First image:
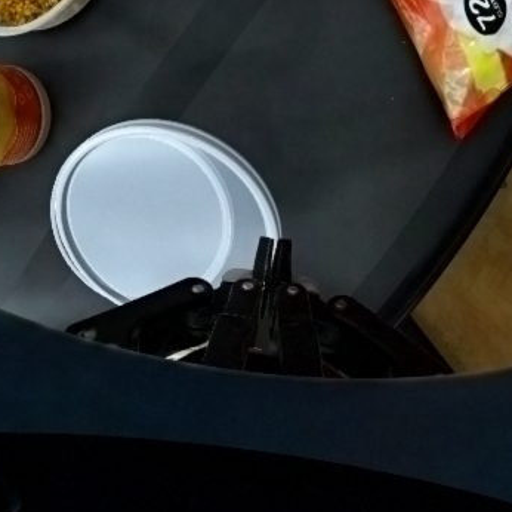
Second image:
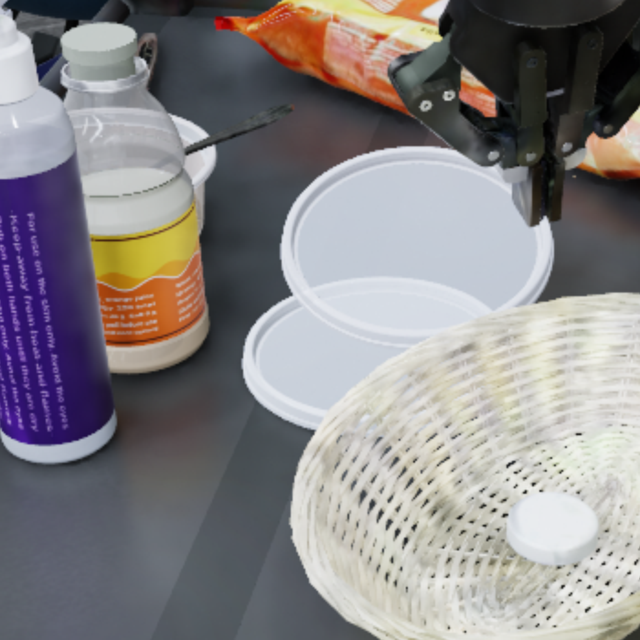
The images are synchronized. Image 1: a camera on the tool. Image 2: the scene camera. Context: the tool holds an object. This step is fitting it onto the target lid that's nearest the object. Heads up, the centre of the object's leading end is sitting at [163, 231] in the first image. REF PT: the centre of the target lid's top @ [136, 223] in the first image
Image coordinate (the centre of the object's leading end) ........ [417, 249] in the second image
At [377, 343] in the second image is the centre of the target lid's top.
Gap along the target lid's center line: 37.4 mm
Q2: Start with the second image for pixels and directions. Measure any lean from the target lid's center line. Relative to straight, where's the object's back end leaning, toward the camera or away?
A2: It's leaning toward the camera.
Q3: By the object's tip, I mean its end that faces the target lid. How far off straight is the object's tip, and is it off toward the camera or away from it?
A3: 16°, away from the camera
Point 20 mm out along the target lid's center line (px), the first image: [127, 233]
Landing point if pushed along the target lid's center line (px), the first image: [175, 213]
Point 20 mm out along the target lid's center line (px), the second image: [375, 304]
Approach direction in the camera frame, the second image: [-0.01, 0.82, 0.57]
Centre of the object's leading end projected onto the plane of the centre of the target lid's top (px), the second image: [419, 321]
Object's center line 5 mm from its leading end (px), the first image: [160, 236]
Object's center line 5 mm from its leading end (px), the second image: [417, 241]
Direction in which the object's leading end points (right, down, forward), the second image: [-0.03, 0.64, 0.77]
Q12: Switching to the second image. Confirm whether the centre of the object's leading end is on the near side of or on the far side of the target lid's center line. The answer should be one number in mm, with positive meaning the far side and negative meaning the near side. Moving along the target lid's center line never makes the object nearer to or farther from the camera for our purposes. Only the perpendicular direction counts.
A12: 17.4
